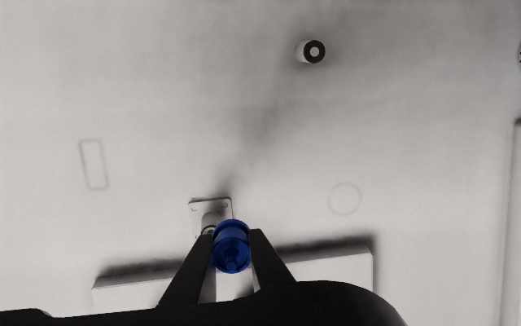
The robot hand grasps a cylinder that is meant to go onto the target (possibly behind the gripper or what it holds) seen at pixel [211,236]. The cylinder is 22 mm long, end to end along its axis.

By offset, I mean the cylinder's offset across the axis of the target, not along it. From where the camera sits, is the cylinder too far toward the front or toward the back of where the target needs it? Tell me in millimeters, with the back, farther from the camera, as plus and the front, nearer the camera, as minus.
-2 mm
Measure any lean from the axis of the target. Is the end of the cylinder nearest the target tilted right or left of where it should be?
right
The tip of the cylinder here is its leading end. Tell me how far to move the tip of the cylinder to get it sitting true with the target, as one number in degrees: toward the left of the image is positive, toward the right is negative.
3°
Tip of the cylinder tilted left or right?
Right
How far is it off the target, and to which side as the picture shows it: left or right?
8 mm to the right
